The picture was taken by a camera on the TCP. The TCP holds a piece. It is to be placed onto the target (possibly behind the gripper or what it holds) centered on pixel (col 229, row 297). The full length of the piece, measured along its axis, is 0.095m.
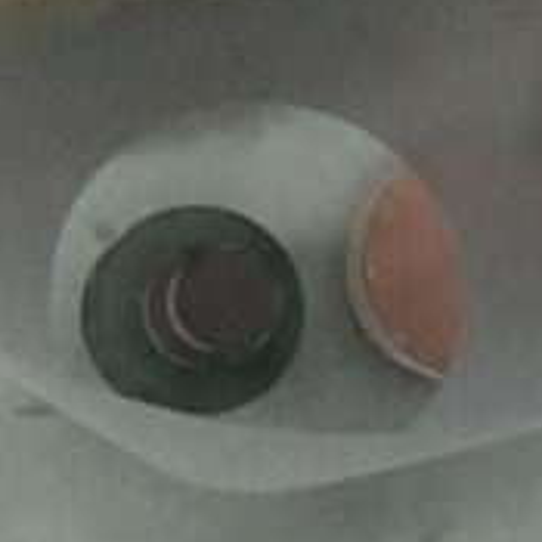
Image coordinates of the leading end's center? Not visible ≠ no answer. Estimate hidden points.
(258, 287)

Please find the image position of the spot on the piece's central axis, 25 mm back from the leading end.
(268, 226)

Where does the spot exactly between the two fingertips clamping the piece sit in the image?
(286, 4)

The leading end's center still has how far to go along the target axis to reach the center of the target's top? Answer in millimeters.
Hard to tell from nearly end-on: roughly 18 to 33 mm. A side view would settle it.

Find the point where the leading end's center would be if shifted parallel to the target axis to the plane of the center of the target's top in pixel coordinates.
(230, 298)

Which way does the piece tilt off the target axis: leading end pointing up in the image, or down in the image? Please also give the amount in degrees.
10° down

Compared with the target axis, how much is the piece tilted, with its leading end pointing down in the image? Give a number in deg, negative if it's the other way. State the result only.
10

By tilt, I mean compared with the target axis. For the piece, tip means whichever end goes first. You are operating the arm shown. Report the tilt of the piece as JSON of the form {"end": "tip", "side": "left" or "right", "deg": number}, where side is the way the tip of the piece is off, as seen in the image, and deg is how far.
{"end": "tip", "side": "right", "deg": 7}
